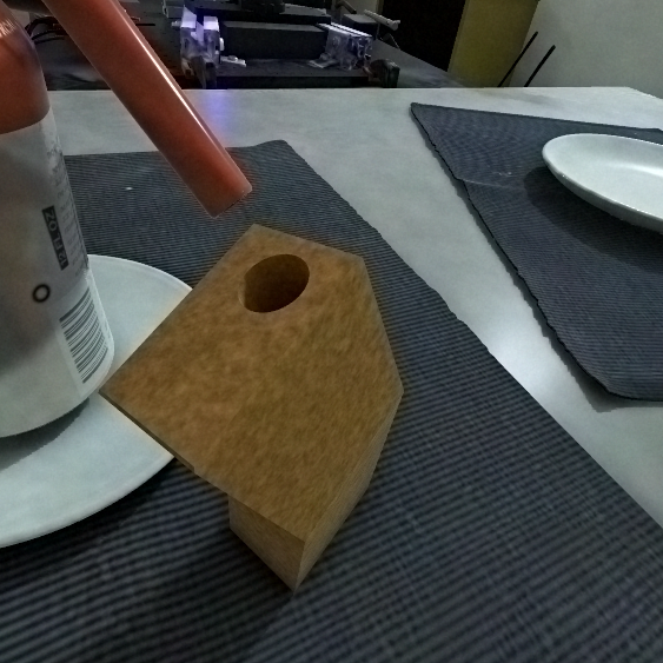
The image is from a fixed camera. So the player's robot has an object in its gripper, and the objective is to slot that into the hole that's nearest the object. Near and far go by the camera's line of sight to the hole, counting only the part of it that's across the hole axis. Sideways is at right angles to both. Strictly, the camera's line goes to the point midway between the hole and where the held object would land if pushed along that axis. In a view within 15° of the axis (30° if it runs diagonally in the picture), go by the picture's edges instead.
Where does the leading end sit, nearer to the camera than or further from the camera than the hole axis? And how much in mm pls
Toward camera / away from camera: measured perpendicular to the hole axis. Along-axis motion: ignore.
Further, 3.0 mm
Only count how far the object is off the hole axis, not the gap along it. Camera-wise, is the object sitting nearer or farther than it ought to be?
farther
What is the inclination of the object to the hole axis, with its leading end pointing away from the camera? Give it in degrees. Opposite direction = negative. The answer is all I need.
-33
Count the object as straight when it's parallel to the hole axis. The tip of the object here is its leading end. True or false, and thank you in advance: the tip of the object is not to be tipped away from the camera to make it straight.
False
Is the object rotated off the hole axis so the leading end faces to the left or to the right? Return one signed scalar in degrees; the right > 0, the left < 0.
+8
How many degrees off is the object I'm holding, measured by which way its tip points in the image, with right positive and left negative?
8°
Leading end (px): [233, 204]
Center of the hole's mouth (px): [273, 282]
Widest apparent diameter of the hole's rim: 76 px
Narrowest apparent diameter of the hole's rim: 52 px
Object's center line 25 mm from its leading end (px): [120, 54]
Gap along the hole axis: 15.8 mm
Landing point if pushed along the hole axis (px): [270, 271]
